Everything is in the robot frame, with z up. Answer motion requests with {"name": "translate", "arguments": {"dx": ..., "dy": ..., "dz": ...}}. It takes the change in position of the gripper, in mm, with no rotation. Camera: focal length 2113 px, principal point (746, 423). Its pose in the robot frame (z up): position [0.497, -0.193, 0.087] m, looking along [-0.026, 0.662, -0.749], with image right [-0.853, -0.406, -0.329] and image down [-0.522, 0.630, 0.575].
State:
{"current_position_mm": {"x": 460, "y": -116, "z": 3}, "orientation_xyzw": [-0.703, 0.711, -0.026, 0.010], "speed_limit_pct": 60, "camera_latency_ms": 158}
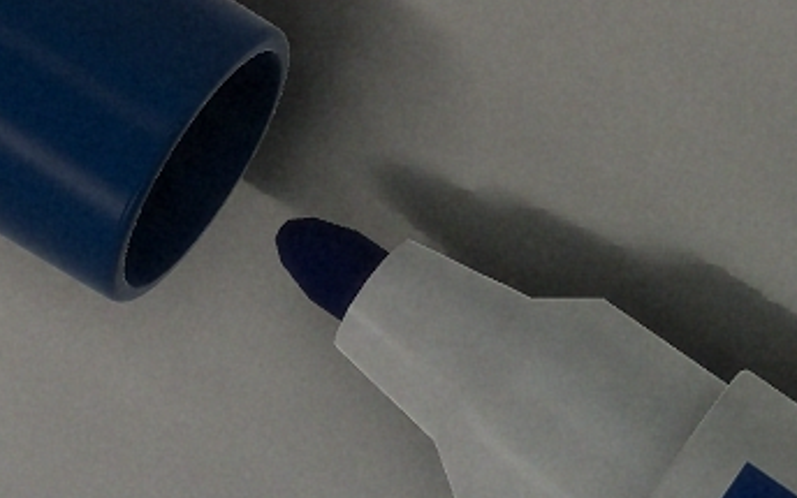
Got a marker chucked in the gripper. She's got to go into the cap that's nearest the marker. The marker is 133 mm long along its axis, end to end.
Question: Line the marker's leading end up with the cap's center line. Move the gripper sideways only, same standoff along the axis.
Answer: {"name": "translate", "arguments": {"dx": 0, "dy": -2, "dz": 2}}
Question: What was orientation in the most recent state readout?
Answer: [-0.703, 0.711, -0.026, 0.010]
